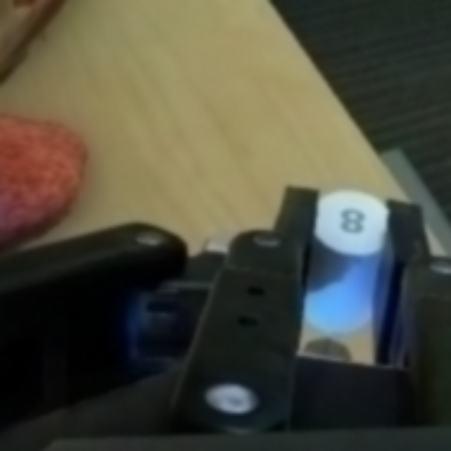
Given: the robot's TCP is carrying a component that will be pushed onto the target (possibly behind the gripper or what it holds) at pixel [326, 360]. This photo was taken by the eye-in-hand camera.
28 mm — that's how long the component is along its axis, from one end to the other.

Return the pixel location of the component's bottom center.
[336, 299]

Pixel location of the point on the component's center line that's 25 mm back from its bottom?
[350, 229]

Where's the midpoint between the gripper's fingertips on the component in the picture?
[346, 235]

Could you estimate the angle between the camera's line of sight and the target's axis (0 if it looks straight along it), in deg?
32 degrees

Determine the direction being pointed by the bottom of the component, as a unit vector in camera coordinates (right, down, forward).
[-0.09, 0.61, 0.79]

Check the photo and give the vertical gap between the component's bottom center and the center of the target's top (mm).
21 mm

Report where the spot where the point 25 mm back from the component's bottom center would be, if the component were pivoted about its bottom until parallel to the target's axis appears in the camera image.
[349, 227]

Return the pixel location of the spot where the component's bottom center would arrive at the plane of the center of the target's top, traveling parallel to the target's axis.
[327, 350]

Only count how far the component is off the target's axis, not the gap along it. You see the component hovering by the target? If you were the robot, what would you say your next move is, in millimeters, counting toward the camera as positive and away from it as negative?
+3 mm

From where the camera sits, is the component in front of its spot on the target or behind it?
behind
